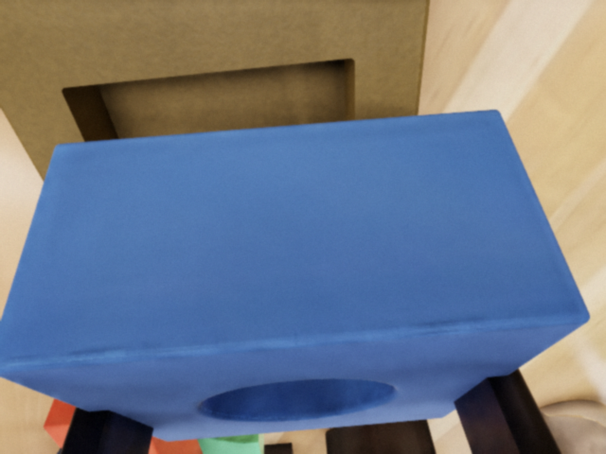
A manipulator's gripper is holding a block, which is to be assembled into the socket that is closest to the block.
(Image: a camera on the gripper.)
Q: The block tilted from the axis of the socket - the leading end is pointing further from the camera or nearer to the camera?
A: Nearer
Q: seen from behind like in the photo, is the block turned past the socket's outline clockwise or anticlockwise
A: clockwise
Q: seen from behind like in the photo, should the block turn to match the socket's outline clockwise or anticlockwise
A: anticlockwise
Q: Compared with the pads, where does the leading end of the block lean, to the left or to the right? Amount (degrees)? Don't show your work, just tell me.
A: 0°
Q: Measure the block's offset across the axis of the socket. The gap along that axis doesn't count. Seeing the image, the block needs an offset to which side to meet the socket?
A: The left
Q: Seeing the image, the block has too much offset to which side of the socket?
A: The right
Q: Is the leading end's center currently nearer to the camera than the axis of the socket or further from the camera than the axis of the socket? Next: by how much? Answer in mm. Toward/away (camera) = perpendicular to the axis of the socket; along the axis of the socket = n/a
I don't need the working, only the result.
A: 11.9 mm nearer
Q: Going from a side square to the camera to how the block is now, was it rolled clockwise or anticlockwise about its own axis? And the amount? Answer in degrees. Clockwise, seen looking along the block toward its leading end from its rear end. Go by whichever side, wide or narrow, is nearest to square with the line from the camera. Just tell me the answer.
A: 1° anticlockwise
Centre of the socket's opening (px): [234, 192]
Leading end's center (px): [290, 237]
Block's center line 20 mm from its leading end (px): [296, 317]
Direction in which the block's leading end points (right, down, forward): [-0.08, -0.85, 0.53]
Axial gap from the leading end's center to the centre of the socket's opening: 33.7 mm
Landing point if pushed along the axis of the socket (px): [286, 161]
